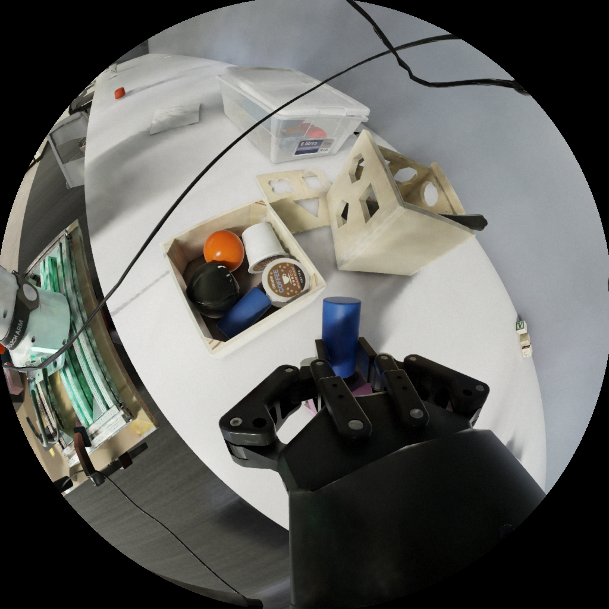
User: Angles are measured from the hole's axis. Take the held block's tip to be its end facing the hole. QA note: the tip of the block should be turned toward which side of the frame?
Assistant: Right
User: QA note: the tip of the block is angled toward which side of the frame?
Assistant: Left
